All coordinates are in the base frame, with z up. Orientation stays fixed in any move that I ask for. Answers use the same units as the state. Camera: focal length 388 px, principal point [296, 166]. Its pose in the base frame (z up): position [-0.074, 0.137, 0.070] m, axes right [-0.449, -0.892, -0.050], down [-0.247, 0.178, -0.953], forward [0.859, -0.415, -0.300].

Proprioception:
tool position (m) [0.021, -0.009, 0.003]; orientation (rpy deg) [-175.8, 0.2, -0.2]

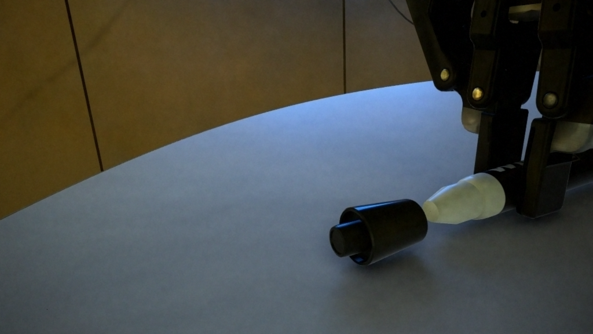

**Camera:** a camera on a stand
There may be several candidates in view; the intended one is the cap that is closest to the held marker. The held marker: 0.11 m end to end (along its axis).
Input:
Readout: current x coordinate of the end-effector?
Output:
0.021 m
